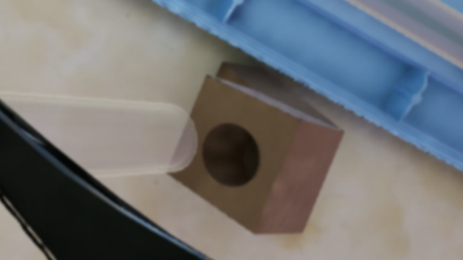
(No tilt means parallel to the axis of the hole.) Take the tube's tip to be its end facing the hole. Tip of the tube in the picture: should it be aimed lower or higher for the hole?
lower
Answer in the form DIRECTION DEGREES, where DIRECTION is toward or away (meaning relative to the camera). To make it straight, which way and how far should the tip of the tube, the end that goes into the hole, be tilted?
toward 2
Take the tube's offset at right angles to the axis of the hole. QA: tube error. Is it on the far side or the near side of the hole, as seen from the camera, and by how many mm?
Far side, 0.8 mm
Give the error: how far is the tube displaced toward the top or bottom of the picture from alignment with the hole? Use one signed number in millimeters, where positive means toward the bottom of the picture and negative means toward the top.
-1.6 mm
